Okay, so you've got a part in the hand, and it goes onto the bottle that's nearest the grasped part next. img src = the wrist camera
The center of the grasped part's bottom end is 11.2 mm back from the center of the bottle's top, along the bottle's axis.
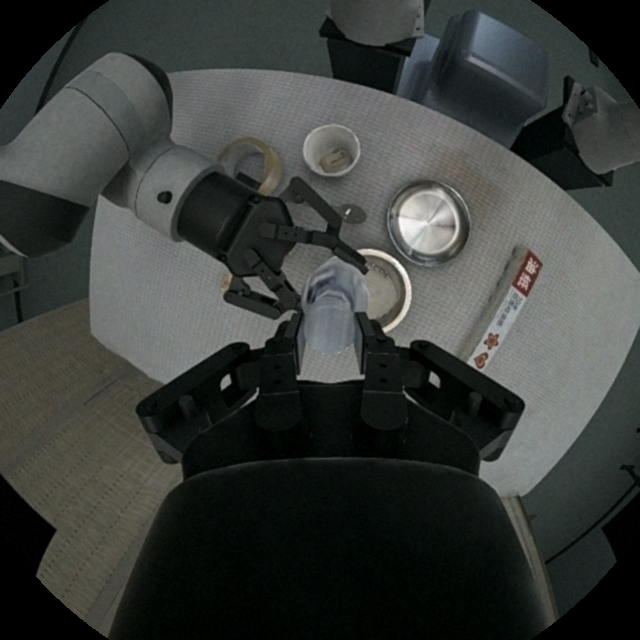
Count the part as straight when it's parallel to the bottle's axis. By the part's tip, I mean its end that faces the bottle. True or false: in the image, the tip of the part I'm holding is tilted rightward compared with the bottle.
False

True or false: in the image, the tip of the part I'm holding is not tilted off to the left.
False
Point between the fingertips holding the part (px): (329, 331)
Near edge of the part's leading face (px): (336, 298)
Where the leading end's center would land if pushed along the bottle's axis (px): (330, 316)
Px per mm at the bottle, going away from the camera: 1.4

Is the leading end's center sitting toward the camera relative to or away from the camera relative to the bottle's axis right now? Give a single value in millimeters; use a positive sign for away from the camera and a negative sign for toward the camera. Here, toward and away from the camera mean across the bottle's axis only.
2

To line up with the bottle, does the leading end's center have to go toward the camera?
Yes
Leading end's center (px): (329, 321)
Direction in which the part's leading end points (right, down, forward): [0.02, -0.36, 0.93]
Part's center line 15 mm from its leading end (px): (329, 330)
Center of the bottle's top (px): (330, 312)
